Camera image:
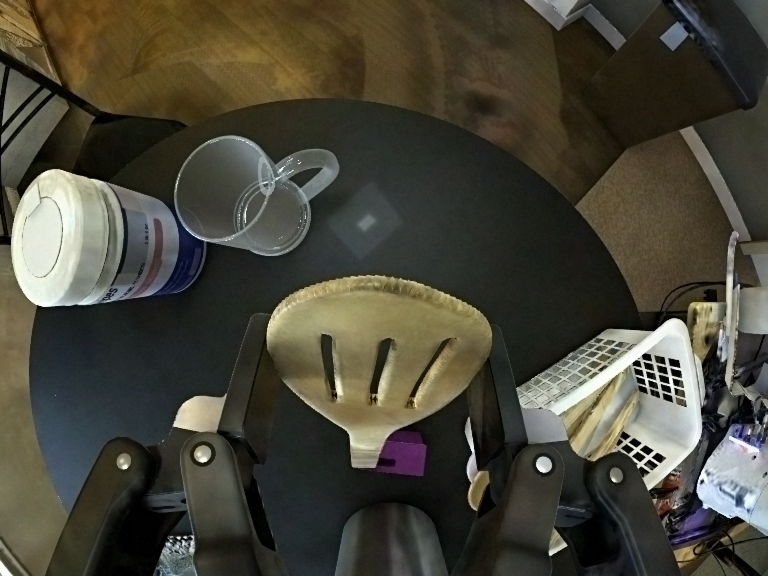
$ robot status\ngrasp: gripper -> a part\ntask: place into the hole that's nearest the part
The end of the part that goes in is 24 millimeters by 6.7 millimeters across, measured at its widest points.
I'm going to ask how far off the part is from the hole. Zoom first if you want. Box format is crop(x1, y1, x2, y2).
crop(320, 420, 430, 530)
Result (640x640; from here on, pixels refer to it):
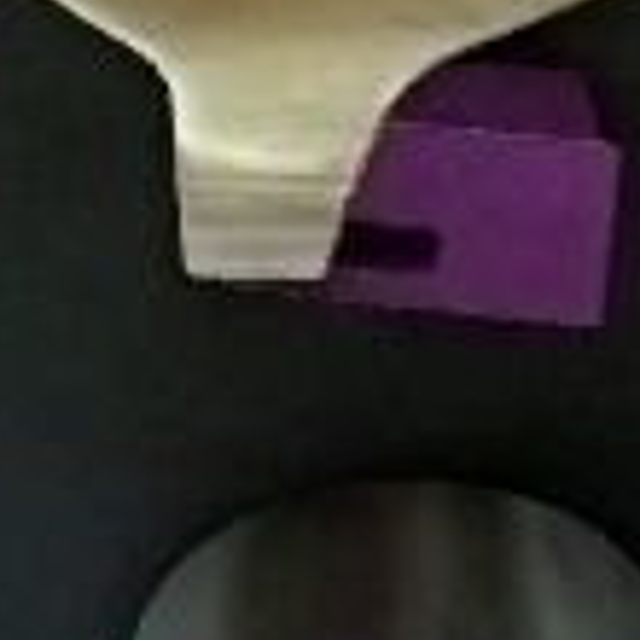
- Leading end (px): [255, 260]
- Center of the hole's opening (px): [364, 245]
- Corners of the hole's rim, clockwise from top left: [293, 213], [441, 230], [436, 276], [287, 258]
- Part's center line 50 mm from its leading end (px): [263, 225]
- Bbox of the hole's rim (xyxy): [287, 213, 441, 276]
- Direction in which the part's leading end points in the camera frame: [-0.08, 0.57, 0.82]
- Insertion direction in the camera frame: [0.03, 0.41, 0.91]
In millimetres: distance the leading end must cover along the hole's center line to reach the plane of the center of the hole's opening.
Hard to tell from nearly end-on: roughly 0 to 31 mm. A side view would settle it.
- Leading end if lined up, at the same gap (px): [363, 247]
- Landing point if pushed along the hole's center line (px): [258, 258]
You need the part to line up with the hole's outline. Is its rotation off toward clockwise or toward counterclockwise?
It's off toward counterclockwise.
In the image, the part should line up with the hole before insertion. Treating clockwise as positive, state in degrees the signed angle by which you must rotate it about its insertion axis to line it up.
+7°
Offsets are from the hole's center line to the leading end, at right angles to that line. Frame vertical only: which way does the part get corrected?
Toward the top
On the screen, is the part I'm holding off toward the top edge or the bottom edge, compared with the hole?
bottom
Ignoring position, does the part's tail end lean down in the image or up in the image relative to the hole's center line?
Up
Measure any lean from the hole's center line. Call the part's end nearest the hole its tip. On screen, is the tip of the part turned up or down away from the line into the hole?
down
